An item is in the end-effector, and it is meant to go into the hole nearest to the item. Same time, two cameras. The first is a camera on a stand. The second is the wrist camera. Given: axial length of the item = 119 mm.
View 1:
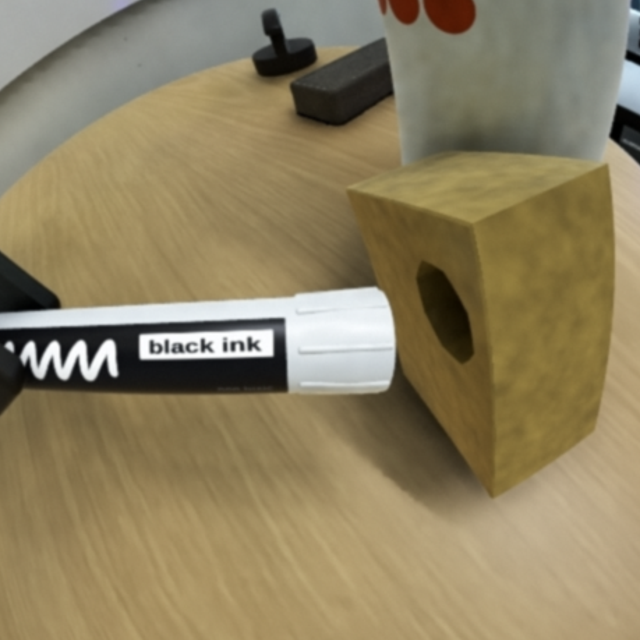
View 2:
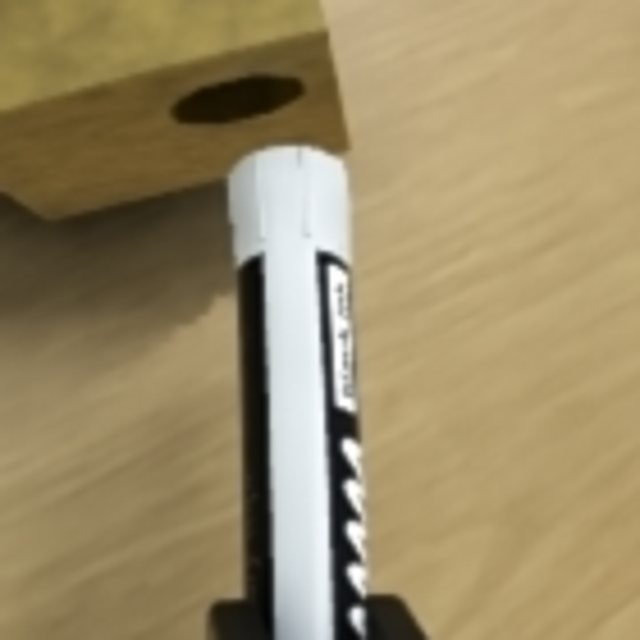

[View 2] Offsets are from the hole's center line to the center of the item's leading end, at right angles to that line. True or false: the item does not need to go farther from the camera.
False

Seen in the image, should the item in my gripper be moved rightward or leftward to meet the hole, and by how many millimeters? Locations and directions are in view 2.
Leftward, 5.2 mm

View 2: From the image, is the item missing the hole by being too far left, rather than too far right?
No

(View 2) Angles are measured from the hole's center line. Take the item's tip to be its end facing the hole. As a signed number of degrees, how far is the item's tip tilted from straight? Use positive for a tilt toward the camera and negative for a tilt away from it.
-19.3°

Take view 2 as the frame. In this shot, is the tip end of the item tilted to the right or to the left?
It's tilted to the right.

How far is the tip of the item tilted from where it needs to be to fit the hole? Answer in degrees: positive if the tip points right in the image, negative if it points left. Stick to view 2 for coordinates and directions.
+8.1°

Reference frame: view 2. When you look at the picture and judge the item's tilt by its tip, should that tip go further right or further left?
The tip should go further left.
